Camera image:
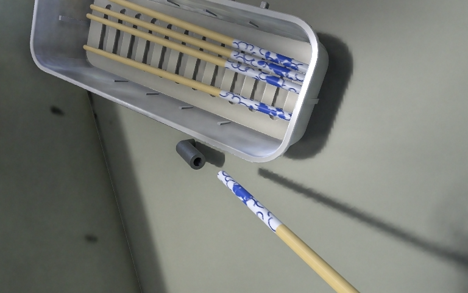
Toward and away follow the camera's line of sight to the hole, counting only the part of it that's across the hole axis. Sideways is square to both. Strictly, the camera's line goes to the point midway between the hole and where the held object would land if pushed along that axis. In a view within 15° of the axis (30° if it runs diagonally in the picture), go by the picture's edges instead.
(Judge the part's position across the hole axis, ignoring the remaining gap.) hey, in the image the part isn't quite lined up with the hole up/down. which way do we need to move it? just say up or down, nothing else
down
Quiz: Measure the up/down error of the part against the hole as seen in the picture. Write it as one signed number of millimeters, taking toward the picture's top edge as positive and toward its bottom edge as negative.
+5 mm
